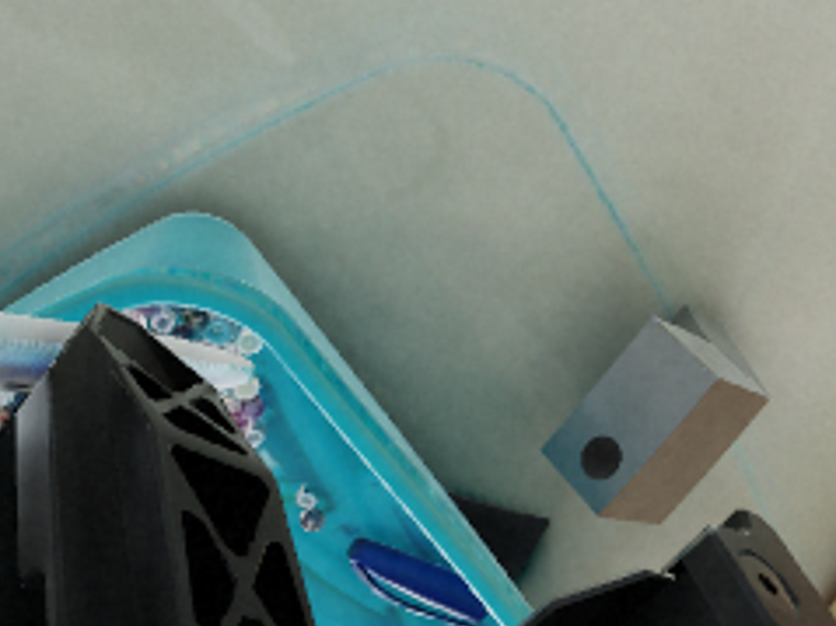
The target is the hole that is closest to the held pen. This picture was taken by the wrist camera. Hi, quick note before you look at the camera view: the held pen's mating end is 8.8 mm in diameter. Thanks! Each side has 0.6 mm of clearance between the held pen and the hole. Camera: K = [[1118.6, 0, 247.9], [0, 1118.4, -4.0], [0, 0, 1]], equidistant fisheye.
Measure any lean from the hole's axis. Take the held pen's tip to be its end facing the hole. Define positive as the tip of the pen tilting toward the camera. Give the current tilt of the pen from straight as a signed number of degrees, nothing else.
-9.2
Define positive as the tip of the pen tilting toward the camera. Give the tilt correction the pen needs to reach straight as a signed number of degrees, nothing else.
9.2
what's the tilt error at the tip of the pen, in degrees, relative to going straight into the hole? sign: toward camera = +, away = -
-9.2°
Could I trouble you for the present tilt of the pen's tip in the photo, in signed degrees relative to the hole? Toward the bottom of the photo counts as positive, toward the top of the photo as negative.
-8.0°
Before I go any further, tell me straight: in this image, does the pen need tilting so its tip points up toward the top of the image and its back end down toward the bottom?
No
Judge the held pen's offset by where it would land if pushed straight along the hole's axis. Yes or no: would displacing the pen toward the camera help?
Yes
